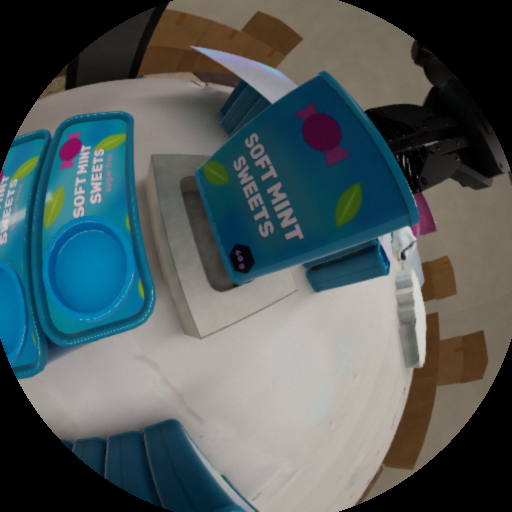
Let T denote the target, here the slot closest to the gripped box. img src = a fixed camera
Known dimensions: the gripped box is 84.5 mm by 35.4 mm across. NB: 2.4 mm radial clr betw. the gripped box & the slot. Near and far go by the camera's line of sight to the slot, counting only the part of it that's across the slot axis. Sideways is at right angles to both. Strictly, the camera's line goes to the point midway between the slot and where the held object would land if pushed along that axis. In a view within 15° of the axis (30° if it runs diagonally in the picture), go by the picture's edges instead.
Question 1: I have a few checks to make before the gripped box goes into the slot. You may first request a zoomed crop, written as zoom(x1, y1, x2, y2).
zoom(100, 70, 410, 380)
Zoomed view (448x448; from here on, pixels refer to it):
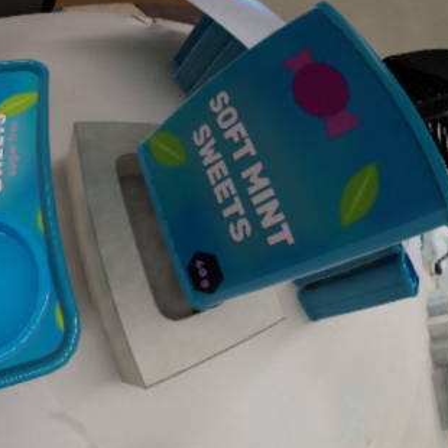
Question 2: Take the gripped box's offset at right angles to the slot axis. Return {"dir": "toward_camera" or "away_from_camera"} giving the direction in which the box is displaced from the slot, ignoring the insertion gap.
{"dir": "away_from_camera"}
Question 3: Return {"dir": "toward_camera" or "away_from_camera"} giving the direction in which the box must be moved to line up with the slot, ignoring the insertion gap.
{"dir": "toward_camera"}
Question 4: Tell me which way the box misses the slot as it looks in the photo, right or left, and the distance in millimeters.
Right, 3.5 millimeters
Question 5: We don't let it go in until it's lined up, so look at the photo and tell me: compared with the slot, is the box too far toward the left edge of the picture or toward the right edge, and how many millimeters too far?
Toward the right edge, 3.5 mm
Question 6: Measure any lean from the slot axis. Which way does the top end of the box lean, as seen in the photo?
Right
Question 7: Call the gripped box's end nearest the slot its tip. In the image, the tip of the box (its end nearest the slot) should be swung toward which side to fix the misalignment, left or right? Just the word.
right
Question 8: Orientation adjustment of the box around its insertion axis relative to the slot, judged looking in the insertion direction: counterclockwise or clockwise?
clockwise
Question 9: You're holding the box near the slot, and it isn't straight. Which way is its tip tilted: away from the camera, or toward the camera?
toward
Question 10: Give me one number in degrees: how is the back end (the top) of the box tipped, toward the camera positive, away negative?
-10.0°
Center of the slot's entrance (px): (169, 224)
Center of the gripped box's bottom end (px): (186, 217)
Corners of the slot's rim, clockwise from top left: (111, 153), (178, 153), (233, 300), (163, 326)
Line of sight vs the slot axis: 36.0°
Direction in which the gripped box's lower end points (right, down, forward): [-0.73, 0.30, 0.61]
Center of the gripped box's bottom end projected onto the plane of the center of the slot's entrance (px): (178, 226)
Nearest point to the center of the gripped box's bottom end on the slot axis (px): (178, 216)
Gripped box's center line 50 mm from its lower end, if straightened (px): (255, 152)
